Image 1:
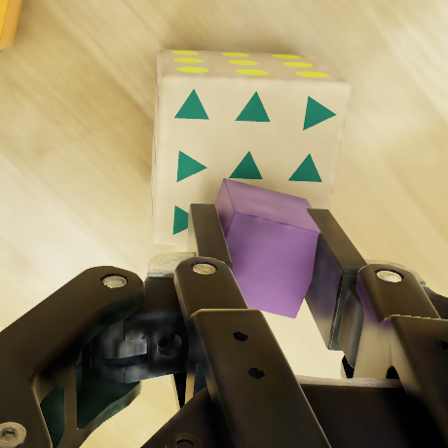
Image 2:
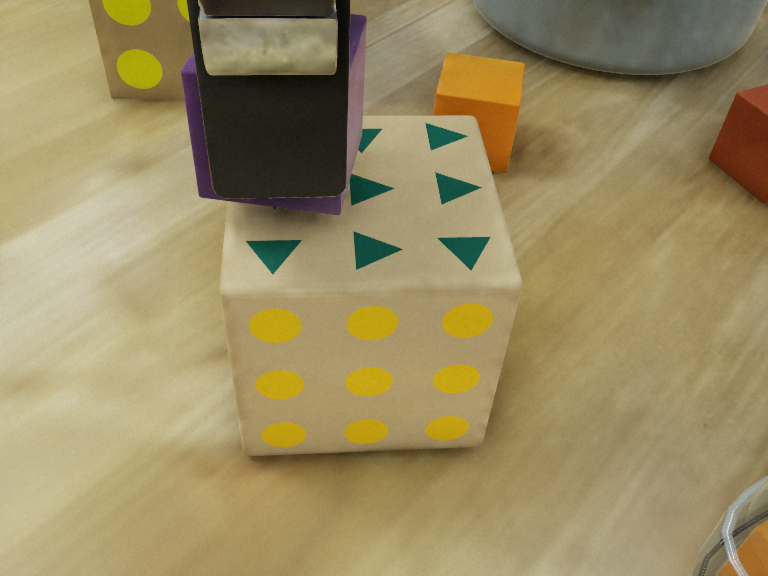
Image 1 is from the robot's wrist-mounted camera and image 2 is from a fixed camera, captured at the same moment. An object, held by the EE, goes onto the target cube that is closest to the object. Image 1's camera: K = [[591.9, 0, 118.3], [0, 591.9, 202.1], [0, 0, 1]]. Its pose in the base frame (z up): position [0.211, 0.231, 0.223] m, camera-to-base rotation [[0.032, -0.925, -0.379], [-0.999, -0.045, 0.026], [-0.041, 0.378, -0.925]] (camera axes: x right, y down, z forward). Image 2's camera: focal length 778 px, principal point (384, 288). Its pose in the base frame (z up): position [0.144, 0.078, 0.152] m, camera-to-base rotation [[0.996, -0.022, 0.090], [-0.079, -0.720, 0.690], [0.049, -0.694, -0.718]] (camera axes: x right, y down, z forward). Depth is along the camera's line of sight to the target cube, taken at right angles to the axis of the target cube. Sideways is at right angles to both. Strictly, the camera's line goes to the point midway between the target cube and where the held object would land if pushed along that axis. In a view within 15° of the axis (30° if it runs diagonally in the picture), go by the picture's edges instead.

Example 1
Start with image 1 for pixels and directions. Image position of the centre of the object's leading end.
(250, 226)
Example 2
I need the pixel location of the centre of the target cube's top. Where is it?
(246, 169)
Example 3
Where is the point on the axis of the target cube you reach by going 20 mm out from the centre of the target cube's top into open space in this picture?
(258, 194)
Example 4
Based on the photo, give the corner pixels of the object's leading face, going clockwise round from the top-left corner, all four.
(223, 177), (307, 198), (276, 273), (197, 254)
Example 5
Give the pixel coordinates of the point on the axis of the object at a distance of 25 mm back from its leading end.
(266, 266)
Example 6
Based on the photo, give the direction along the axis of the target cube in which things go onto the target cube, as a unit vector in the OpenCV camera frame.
[0.04, -0.38, 0.93]
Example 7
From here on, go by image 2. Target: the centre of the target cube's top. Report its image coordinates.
(365, 188)
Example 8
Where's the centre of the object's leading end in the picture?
(284, 165)
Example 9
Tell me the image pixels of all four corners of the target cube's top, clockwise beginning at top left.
(235, 112), (476, 112), (525, 282), (218, 289)
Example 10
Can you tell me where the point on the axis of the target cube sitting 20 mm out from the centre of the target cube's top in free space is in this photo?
(368, 101)
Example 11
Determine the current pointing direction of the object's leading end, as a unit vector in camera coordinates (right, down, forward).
[-0.05, 0.70, 0.71]
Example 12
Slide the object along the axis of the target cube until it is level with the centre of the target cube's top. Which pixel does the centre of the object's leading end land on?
(286, 195)
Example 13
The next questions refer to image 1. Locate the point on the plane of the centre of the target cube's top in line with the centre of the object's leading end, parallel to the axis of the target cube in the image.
(246, 217)
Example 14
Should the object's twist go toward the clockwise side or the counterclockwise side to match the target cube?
counterclockwise
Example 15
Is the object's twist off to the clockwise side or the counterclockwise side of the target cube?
clockwise
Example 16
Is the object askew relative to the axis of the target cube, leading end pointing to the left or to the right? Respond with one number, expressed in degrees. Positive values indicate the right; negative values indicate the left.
0
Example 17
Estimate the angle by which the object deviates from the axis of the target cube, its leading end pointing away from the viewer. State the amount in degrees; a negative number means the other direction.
1
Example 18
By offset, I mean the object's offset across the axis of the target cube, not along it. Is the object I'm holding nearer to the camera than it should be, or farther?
It's farther than it should be.
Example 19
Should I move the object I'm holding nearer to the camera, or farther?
I should move it nearer.
